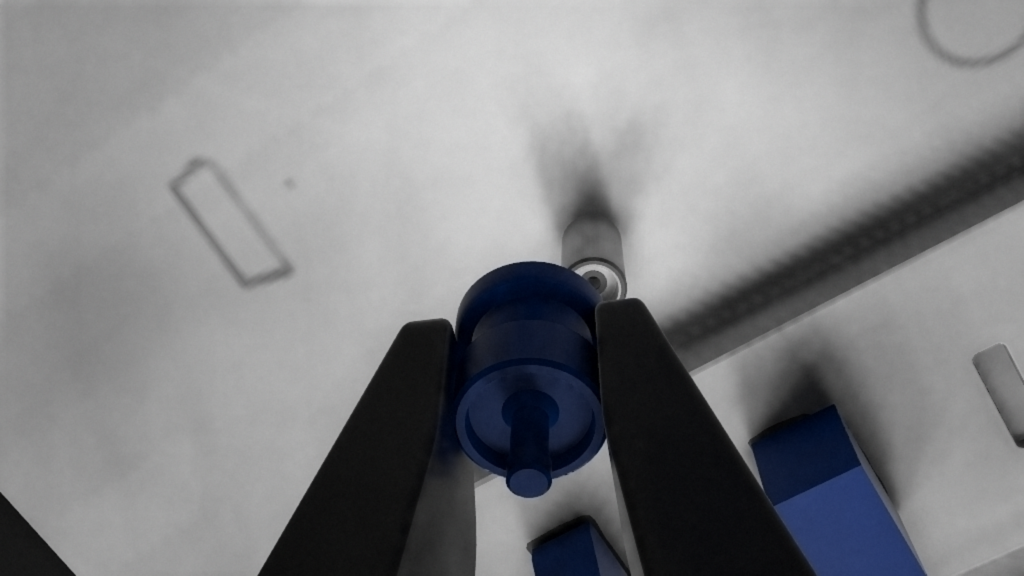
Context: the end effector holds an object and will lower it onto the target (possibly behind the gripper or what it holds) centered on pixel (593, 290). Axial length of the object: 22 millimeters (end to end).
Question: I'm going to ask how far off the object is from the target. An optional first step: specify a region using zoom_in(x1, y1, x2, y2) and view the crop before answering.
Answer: zoom_in(210, 0, 760, 550)
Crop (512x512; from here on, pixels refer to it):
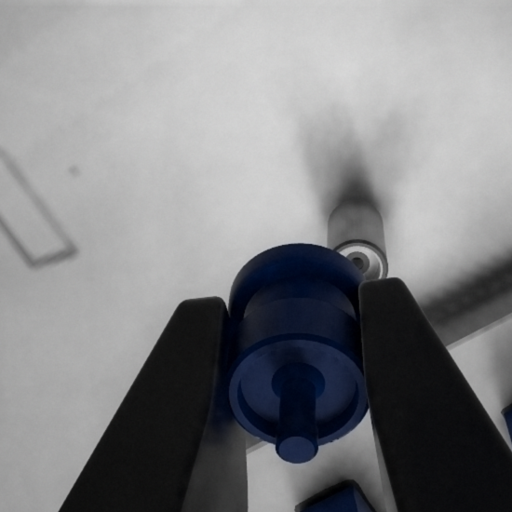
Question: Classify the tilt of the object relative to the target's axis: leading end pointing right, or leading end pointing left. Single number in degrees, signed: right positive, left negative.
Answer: -1
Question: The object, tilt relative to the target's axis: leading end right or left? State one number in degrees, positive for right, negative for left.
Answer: -1
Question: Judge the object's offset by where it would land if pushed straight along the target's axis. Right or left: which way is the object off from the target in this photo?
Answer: It's off to the left.
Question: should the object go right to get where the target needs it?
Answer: yes
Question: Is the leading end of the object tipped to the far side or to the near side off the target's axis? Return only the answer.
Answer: Near side
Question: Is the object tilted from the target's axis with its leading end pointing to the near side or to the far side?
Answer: Near side
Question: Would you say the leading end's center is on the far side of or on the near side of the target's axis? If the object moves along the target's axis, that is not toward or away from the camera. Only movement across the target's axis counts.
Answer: Near side
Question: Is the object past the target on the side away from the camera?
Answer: No
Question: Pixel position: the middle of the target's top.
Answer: (357, 270)
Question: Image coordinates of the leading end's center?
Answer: (300, 301)
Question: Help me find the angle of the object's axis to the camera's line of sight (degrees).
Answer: 34
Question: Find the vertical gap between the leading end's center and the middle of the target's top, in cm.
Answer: 3.24
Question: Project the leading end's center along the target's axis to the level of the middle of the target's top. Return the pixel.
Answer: (308, 198)
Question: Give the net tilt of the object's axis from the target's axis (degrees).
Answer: 10
